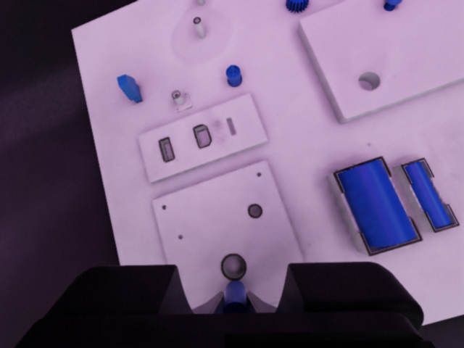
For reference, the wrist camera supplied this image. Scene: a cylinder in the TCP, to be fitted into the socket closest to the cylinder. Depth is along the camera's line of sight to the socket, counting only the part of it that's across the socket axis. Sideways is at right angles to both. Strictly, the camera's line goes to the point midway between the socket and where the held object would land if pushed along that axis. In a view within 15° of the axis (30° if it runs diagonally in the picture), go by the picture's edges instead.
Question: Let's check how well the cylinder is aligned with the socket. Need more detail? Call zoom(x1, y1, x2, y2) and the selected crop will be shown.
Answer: zoom(200, 238, 310, 348)
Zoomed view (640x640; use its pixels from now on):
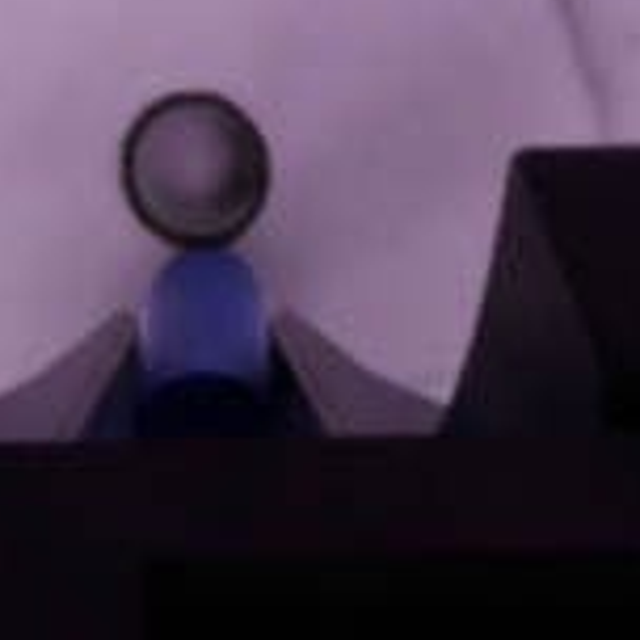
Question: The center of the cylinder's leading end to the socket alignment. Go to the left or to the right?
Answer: left
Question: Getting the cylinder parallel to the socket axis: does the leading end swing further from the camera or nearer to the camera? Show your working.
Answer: Leading end at [205, 308]
30 mm back along its center line: [206, 390]
If it were straight, that would be at [172, 405]
The difference has a component of 28.6 px nearer to the camera
At about 9.22 px/mm, that's 28.6 / 9.22 = 3.1 mm
Its rear end leans asin(3.1 / 30) = 6° that way, so its leading end points further from the camera
So: nearer
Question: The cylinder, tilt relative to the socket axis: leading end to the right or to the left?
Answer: left
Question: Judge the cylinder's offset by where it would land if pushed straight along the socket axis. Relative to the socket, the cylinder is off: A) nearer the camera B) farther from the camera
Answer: B
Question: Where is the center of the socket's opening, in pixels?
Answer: [195, 170]
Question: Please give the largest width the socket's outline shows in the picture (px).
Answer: 133 px
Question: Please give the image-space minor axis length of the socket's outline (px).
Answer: 122 px
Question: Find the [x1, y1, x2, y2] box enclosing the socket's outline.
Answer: [134, 106, 256, 235]
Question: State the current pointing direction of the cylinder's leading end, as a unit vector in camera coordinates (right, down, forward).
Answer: [0.01, 0.21, 0.98]
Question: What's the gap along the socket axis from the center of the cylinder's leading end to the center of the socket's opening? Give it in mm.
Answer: 4.8 mm
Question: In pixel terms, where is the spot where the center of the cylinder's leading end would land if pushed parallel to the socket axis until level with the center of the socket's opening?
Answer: [209, 295]
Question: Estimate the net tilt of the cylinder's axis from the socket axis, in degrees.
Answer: 8 degrees
